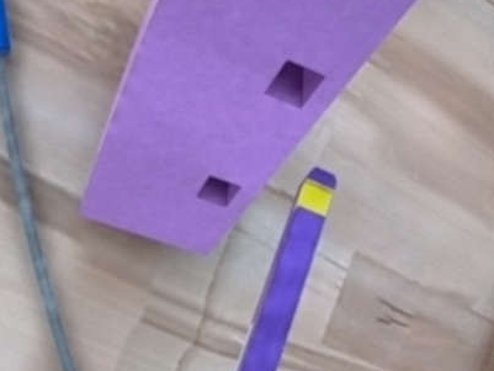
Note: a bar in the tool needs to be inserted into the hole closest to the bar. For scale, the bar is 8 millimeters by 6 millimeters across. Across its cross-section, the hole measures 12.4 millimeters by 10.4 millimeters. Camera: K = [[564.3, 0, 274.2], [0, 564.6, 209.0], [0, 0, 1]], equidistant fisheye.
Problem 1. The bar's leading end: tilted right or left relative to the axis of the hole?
right

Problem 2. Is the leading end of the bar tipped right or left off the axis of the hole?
right

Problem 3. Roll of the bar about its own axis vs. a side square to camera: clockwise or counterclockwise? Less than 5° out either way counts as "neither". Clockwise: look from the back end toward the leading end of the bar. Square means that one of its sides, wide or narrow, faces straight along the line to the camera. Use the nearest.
clockwise

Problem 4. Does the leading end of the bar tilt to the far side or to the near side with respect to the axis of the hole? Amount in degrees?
near side, 9°

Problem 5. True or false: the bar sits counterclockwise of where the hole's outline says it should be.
True.

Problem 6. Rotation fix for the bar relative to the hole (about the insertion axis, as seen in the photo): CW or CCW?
CW

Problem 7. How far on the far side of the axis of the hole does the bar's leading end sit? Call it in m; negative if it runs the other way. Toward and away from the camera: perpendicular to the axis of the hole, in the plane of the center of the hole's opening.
+0.0011

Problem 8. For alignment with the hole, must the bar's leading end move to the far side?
no

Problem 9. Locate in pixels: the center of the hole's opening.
[294, 84]

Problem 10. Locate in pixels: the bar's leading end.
[320, 176]

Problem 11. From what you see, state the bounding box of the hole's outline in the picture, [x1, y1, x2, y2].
[263, 58, 326, 109]

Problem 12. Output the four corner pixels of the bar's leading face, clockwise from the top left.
[313, 162], [339, 174], [326, 188], [302, 178]

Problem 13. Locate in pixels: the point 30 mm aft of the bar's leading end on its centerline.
[275, 310]

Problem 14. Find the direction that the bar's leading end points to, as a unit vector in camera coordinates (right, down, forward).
[0.31, -0.85, 0.43]

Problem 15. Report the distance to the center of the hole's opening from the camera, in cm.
13.4 cm

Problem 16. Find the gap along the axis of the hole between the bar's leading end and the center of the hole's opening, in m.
0.0267 m

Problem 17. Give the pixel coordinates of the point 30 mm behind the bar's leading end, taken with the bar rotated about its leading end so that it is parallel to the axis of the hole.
[317, 308]

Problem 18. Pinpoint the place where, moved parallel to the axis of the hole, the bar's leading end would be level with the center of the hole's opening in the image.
[321, 89]
